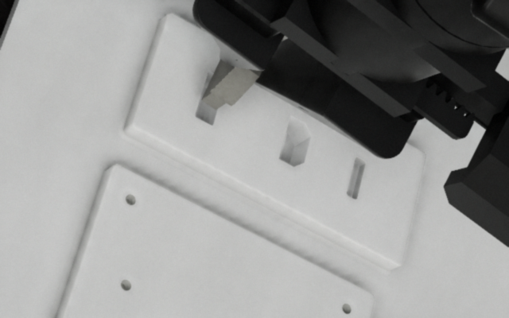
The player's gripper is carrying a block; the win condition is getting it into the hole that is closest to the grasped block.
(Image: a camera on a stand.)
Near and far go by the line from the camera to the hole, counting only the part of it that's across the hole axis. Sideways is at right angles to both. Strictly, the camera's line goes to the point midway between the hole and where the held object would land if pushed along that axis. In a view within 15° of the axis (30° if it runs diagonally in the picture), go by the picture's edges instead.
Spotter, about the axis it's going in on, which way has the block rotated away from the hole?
Clockwise

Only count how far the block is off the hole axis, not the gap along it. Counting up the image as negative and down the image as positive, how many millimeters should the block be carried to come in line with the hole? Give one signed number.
+2 mm

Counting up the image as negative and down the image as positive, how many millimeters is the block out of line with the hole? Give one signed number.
-2 mm

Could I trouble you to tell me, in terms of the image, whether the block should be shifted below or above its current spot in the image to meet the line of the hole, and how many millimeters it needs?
Below, 2 mm

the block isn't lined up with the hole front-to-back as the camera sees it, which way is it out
back, away from the camera

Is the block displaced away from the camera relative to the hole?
Yes
